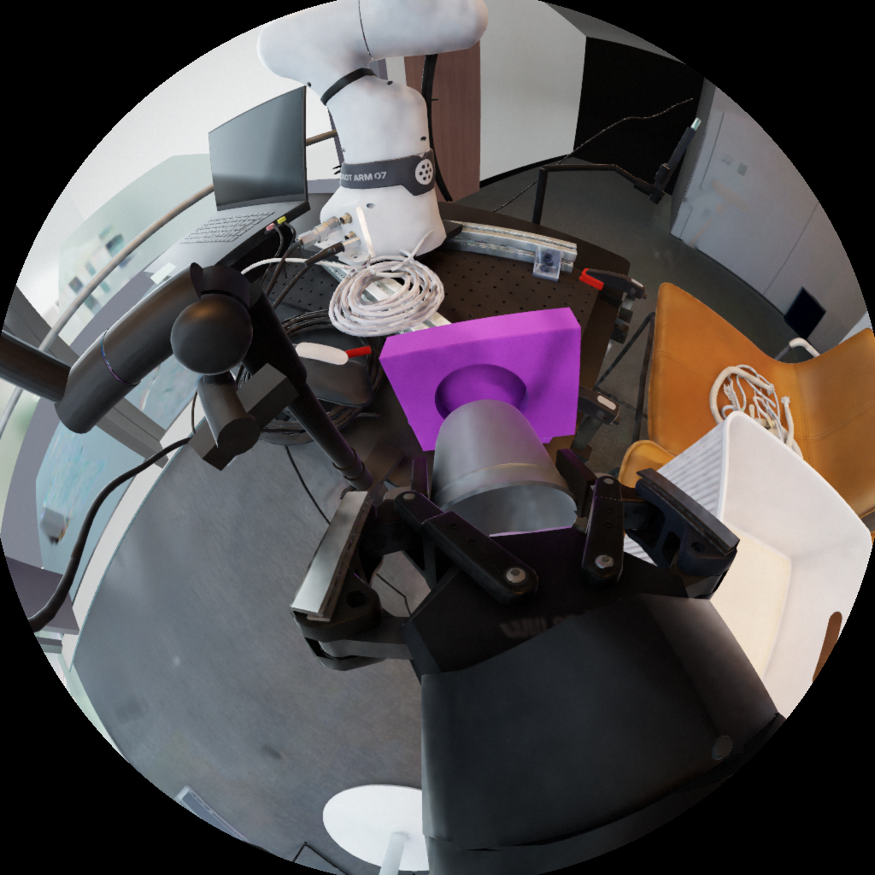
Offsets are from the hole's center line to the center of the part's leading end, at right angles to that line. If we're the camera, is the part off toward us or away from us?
away from us
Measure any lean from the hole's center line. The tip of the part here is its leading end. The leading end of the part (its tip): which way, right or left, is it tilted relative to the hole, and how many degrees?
Left, 8.3°
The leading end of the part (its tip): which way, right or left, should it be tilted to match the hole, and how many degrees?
Right, 8.3°
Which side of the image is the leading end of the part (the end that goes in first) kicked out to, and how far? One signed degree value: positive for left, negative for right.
8.3°
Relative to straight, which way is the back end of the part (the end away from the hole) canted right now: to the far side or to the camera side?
Camera side
